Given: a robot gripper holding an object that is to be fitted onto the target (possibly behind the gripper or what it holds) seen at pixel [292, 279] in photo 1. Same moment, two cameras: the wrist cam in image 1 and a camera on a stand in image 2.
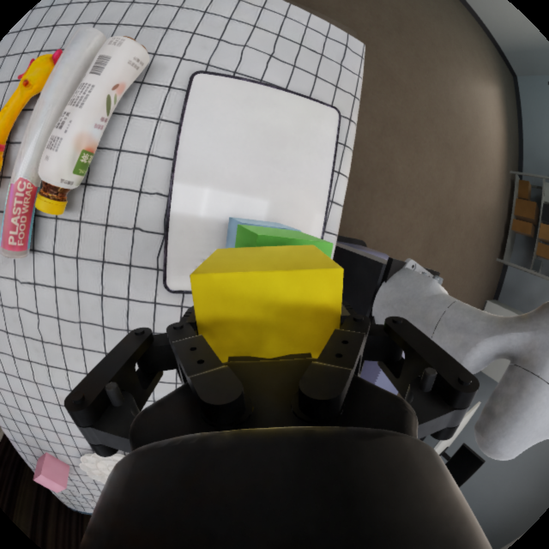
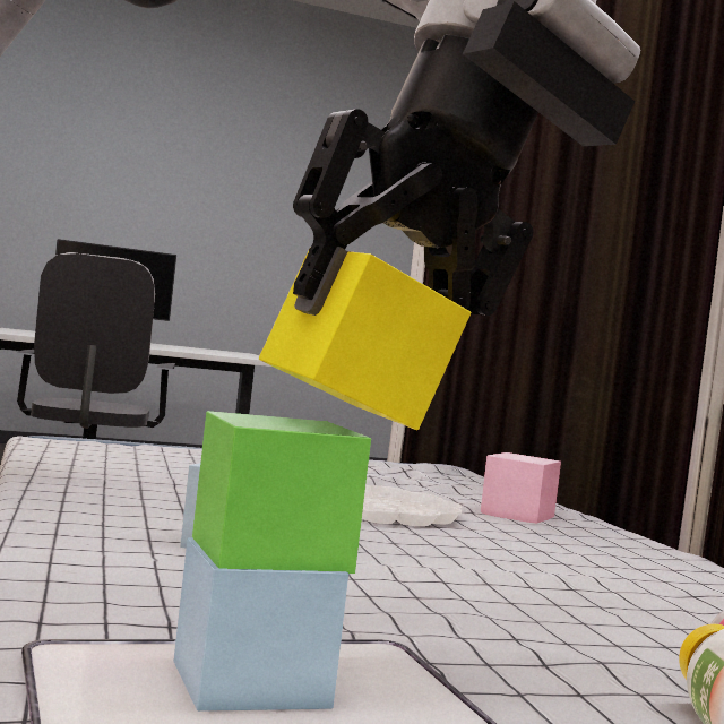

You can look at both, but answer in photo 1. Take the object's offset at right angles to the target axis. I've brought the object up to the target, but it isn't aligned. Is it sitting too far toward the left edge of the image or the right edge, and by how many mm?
The left edge, 28 mm
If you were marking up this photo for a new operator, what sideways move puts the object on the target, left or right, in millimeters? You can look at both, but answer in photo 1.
Right, 28 mm
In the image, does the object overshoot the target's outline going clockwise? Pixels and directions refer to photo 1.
No.
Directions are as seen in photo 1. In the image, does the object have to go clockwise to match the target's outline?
Yes.
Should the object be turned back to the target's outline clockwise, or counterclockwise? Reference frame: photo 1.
clockwise
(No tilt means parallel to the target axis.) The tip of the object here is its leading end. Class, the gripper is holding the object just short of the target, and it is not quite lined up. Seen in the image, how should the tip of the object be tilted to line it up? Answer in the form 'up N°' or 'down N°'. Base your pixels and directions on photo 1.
up 3.4°
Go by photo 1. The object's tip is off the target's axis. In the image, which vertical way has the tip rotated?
Down
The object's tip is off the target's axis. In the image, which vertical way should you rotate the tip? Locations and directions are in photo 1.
Up
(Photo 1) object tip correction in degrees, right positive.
-18.6
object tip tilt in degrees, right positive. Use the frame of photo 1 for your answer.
18.6
